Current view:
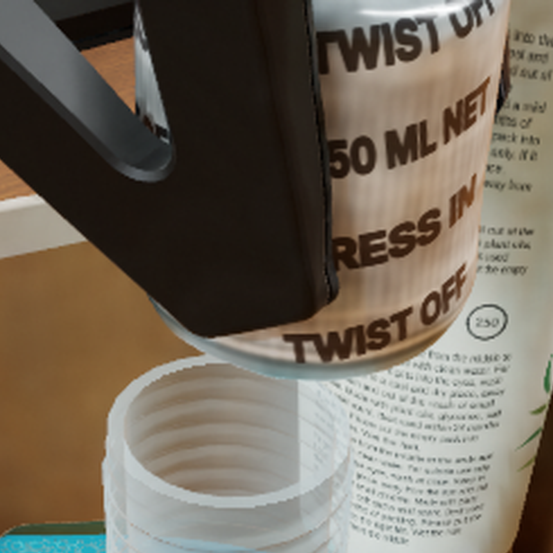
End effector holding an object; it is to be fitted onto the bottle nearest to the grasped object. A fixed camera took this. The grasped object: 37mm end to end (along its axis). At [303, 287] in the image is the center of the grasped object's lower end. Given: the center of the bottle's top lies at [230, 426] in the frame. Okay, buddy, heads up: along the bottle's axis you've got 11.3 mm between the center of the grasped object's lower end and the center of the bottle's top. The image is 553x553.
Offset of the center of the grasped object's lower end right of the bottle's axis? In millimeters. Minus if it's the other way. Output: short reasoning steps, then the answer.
Leading end at [303, 287], bottle at [230, 426]
Gap along the axis ≈ 11.3 mm
Pushed straight on, it lands at [299, 378]
Its miss has a component of 66.5 px right
Scale that way ≈ 10.11 px/mm
Offset = 66.5 / 10.11 = 6.6 mm
Final answer: 6.6

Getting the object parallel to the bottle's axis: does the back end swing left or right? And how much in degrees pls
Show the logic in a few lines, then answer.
Leading end at [303, 287]
20 mm back along its center line: [318, 105]
If it were straight, that would be at [313, 104]
The difference has a component of 4.3 px right
At about 11.25 px/mm, that's 4.3 / 11.25 = 0.4 mm
Its back end leans asin(0.4 / 20) = 1° that way, so its leading end points left
Final answer: 1° left

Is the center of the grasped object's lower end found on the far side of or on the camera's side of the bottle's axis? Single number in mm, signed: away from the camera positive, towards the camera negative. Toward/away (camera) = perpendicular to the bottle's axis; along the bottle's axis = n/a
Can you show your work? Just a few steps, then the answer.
Leading end at [303, 287], bottle at [230, 426]
Gap along the axis ≈ 11.3 mm
Pushed straight on, it lands at [299, 378]
Its miss has a component of 52.1 px away from the camera
Scale that way ≈ 6.24 px/mm
Offset = 52.1 / 6.24 = 8.3 mm
Final answer: 8.3
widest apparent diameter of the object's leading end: 322 px
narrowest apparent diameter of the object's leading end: 187 px
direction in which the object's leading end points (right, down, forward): [-0.18, 0.71, 0.68]
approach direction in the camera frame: [-0.16, 0.72, 0.67]
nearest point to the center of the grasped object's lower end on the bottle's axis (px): [232, 334]
